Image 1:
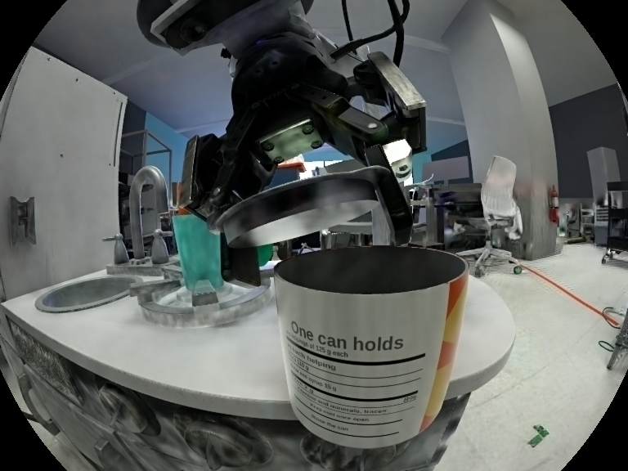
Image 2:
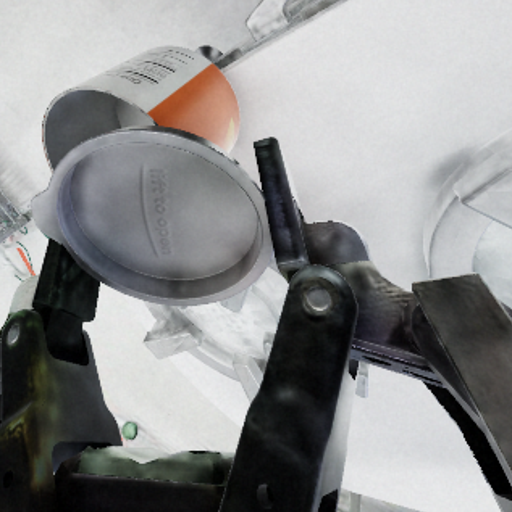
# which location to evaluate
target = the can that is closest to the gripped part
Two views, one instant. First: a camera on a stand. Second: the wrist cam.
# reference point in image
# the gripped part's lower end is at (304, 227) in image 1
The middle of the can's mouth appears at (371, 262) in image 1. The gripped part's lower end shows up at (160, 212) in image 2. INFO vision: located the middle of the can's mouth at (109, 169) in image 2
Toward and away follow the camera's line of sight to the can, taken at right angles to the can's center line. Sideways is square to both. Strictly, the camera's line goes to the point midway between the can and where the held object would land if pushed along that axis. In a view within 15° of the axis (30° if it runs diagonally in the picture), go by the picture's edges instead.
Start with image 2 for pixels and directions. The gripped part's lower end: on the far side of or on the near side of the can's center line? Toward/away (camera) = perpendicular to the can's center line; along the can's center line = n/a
near side
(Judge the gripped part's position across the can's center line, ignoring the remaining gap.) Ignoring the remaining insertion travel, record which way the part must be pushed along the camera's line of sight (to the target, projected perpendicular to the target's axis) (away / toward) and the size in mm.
Away, 17 mm
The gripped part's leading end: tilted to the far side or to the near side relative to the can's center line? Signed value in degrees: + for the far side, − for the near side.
10
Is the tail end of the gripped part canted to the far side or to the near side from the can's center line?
near side
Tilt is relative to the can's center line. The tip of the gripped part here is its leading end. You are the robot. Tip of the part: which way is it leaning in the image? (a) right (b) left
b
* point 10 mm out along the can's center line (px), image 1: (370, 231)
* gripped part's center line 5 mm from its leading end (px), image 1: (300, 215)
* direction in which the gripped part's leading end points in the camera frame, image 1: [0.28, 0.96, -0.09]
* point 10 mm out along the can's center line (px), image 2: (91, 184)
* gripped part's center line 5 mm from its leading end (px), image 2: (157, 223)
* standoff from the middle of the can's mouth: 12 mm
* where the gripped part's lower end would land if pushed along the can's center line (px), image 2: (177, 190)
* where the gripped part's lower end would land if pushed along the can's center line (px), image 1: (306, 256)
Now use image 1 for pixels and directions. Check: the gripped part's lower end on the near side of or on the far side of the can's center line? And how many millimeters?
15 mm to the far side
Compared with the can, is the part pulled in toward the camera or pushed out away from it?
Pushed out
